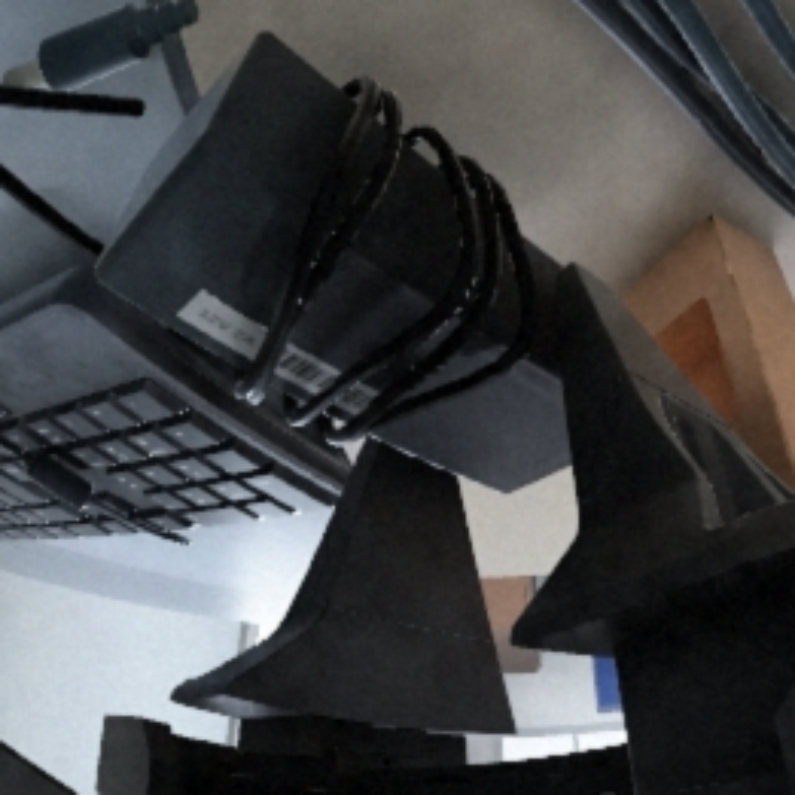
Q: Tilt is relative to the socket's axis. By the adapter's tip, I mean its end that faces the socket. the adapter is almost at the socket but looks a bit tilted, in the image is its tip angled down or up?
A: its tip is angled down.

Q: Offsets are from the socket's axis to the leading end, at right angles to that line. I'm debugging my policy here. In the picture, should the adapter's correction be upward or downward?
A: Upward

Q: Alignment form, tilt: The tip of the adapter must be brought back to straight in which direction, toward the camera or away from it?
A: The tip must be brought back 11.5° toward the camera.

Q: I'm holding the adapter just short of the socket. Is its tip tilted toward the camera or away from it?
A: Away from the camera.
